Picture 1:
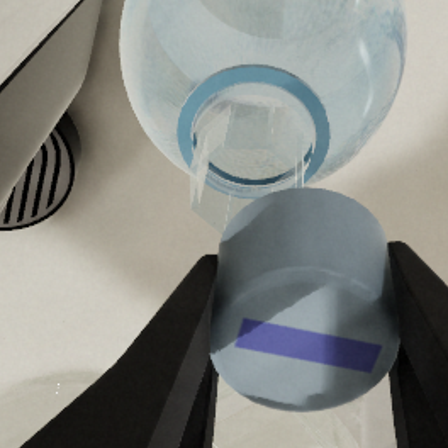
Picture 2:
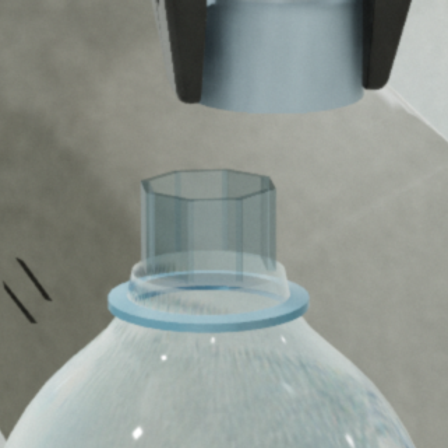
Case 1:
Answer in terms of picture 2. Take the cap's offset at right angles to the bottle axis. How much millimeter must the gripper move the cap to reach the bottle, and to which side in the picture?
10.9 mm to the left
